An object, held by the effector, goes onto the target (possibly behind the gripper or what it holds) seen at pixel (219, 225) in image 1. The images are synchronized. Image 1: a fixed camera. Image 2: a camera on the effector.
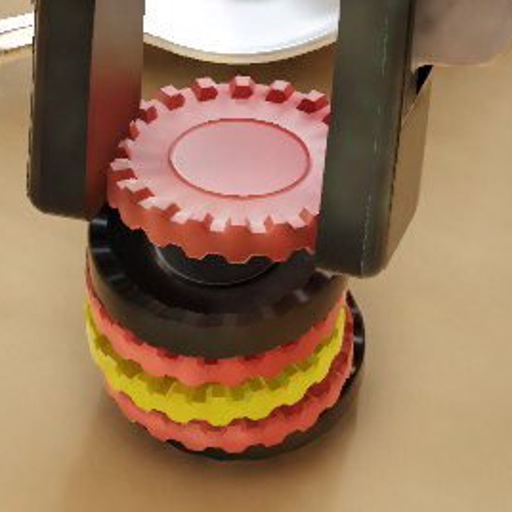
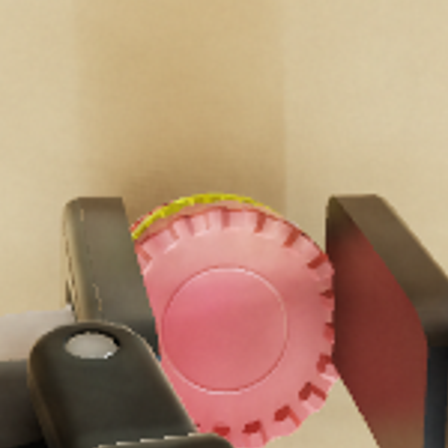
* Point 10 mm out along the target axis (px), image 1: (217, 170)
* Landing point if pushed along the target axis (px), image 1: (240, 233)
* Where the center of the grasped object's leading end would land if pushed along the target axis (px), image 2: (210, 315)
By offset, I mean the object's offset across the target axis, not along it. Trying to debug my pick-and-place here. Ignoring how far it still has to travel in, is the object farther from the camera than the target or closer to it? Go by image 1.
Closer
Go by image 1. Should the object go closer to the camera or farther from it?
Farther
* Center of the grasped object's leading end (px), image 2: (220, 319)
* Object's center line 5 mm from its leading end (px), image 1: (240, 150)
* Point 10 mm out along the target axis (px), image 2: (243, 324)
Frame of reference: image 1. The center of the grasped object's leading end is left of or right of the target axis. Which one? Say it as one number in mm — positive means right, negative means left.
+2.5
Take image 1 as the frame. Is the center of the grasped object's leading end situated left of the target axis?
No
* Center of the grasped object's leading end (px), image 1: (239, 185)
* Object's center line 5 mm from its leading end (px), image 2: (227, 332)
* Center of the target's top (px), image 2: (230, 319)
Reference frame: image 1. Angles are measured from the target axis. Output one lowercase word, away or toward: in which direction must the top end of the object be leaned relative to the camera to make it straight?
toward
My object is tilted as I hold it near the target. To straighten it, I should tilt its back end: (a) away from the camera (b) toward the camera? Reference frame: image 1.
b
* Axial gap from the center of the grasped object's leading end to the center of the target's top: 8.6 mm
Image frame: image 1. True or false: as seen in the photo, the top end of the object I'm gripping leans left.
False
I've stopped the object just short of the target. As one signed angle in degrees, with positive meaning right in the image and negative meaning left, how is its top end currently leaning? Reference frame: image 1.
3°
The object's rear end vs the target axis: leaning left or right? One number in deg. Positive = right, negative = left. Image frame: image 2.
+1
